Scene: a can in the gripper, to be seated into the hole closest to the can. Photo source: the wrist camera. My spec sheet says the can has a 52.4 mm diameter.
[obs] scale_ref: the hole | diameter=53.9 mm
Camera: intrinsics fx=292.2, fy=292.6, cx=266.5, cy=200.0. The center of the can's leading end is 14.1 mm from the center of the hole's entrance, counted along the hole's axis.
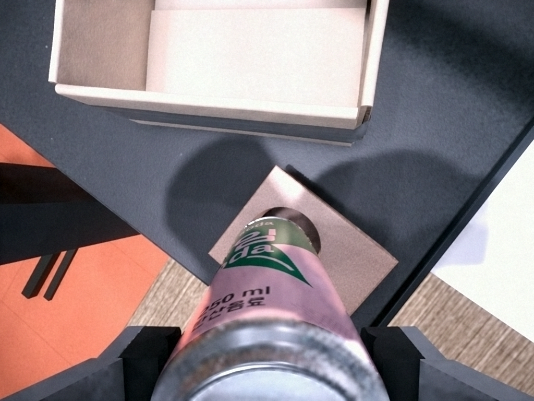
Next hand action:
Tilt the can's rear end 10° left and 5° toward the top of the picture, pivoting on its leading end. Move the can 4 mm right and 4 mm toward the top of the picture. Then slide it straight in.

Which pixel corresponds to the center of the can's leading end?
(272, 255)

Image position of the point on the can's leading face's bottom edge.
(272, 294)

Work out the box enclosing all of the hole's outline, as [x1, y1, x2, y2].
[243, 207, 320, 285]

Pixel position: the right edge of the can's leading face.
(312, 255)

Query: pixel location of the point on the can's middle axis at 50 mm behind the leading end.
(271, 287)

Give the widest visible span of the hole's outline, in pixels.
79 px

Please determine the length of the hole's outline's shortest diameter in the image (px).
76 px

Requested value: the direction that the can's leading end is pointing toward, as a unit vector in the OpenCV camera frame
[0.02, -0.11, 0.99]

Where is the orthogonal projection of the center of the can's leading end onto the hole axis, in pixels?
(277, 249)

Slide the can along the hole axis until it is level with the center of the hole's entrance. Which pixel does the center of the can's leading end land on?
(275, 251)

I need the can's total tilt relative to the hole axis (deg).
11°
